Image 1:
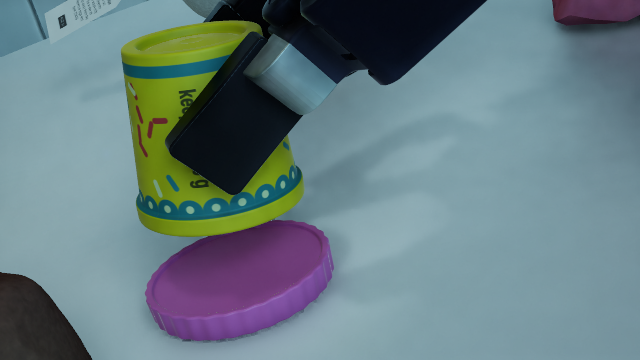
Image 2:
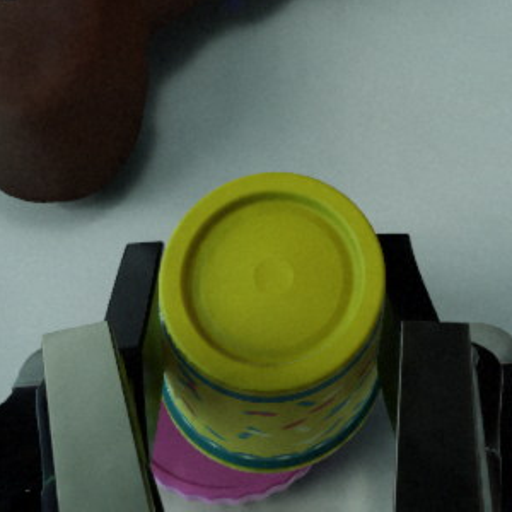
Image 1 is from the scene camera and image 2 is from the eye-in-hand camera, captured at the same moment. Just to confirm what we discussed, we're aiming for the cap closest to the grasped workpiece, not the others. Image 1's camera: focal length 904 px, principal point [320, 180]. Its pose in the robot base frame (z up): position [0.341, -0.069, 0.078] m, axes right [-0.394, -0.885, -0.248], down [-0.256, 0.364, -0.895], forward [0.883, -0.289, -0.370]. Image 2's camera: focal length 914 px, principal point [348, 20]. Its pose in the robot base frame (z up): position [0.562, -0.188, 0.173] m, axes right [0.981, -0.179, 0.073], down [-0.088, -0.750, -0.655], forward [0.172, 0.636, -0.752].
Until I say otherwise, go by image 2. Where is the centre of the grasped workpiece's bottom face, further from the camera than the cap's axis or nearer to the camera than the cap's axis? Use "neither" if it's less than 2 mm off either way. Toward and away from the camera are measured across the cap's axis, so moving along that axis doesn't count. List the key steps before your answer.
Image 2: lower end at [272, 349], cap at [232, 369]
Image 1: lower end at [222, 201], cap at [237, 268]
Let g be the gap along the axis, d the offset away from image 2's camera, and s the offset to the right in image 2
s ≈ 8.6 mm
In image 2 it looks 3.0 mm out along the axis: 0.35 g + 0.94 d - 0.05 s = 3.0
In image 1 it looks 18.9 mm out along the axis: 0.9 g - 0.04 d + 0.43 s = 18.9
Solving: g = 16.8 mm, d = -2.6 mm
So: nearer
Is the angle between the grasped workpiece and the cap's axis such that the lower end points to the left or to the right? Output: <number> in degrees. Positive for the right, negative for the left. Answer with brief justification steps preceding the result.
Lower end at [272, 349]
30 mm back along its center line: [273, 305]
If it were straight, that would be at [274, 286]
The difference has a component of 1.9 px to the left
At about 5.56 px/mm, that's 1.9 / 5.56 = 0.3 mm
Its rear end leans asin(0.3 / 30) = 1° that way, so its lower end points to the right
So: 1
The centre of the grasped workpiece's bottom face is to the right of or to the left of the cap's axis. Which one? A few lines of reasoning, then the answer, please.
Lower end at [272, 349], cap at [232, 369]
Gap along the axis ≈ 16.7 mm
Pushed straight on, it lands at [272, 378]
Its miss has a component of 39.5 px to the right
Scale that way ≈ 4.56 px/mm
Offset = 39.5 / 4.56 = 8.7 mm
So: right
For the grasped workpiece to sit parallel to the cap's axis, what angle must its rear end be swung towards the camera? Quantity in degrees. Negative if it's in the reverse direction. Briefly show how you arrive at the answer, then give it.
Lower end at [272, 349]
30 mm back along its center line: [273, 305]
If it were straight, that would be at [274, 286]
The difference has a component of 18.2 px nearer to the camera
At about 5.27 px/mm, that's 18.2 / 5.27 = 3.5 mm
Its rear end leans asin(3.5 / 30) = 7° that way, so its lower end points further from the camera
So: -7
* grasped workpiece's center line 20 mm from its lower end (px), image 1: [209, 134]
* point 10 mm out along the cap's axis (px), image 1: [227, 236]
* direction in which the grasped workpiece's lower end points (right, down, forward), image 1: [0.14, 0.92, 0.35]
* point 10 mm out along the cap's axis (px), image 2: [231, 352]
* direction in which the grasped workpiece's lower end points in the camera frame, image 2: [-0.07, 0.56, 0.82]
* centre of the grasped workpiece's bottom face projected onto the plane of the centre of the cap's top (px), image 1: [239, 253]
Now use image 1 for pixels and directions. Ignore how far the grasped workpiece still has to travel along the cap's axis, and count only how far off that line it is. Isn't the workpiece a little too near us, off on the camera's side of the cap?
No
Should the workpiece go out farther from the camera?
No
